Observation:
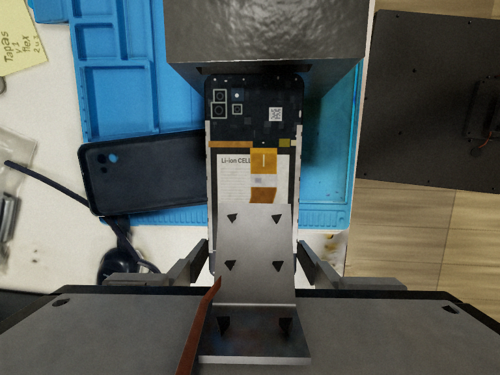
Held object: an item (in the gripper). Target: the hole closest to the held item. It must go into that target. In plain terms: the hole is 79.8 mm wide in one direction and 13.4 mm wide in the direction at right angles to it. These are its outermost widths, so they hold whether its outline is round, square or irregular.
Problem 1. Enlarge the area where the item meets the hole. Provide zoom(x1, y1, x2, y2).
zoom(160, 0, 370, 210)
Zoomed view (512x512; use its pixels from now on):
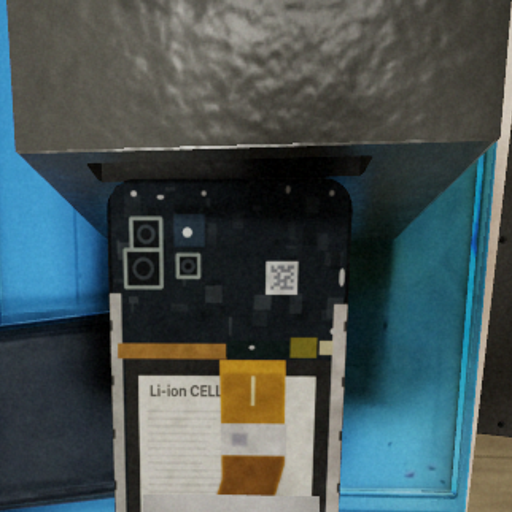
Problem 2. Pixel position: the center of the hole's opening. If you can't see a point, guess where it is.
(227, 169)
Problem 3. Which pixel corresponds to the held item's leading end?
(229, 182)
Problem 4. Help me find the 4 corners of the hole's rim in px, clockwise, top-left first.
(85, 163), (373, 155), (362, 175), (99, 182)
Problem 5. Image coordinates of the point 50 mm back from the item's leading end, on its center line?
(227, 350)
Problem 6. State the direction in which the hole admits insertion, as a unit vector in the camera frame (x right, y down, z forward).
[0.00, -0.99, -0.16]
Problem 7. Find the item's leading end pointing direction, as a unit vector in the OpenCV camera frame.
[0.01, -0.99, -0.15]
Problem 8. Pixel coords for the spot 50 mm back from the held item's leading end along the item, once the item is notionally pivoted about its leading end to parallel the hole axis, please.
(228, 350)
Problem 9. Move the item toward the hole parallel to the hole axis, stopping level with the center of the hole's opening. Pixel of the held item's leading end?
(229, 179)
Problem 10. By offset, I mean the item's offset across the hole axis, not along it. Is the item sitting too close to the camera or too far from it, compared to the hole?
Too far
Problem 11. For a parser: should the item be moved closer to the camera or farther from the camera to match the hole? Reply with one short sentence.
It should be moved closer to the camera.
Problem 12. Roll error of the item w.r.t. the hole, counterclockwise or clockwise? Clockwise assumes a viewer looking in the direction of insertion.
Clockwise
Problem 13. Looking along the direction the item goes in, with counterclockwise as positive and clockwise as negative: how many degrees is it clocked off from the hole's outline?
-2°
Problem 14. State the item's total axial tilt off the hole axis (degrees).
0 degrees
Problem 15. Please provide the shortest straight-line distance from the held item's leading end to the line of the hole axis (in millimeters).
6.6 mm
